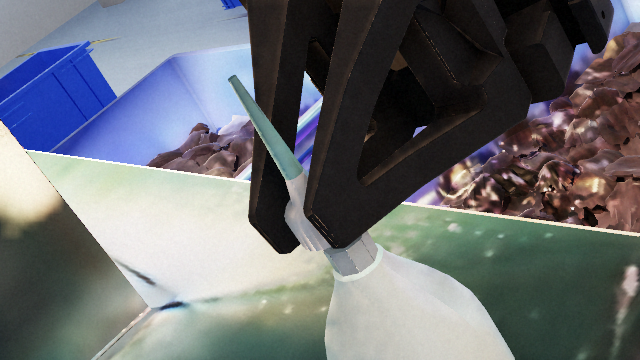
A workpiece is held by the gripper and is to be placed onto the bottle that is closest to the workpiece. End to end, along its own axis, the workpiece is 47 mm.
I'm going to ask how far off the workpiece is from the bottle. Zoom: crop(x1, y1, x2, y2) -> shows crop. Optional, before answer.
crop(240, 60, 480, 300)
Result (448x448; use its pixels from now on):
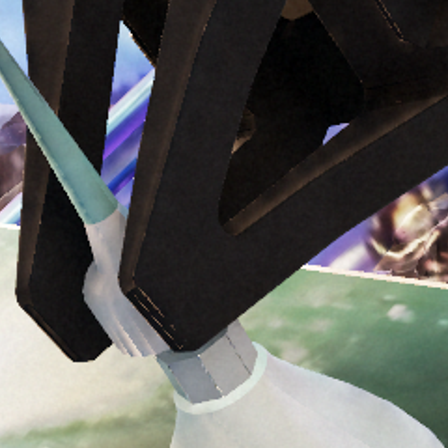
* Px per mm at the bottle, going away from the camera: 3.8
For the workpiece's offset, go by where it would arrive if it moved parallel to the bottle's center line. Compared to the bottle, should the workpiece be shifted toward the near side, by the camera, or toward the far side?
Toward the near side, 1 mm.
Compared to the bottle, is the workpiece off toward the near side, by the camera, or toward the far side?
Toward the far side, 1 mm.
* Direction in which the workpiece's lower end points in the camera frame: [0.48, 0.76, 0.43]
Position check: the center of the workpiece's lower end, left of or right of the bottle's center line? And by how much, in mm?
2 mm left
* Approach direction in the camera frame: [0.47, 0.77, 0.44]
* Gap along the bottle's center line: 3 mm
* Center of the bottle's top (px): (192, 331)
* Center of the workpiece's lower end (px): (169, 317)
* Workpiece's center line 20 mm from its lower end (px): (95, 203)
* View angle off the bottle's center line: 59.6°
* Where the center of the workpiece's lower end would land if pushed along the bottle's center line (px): (180, 334)
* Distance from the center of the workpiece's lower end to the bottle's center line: 2 mm
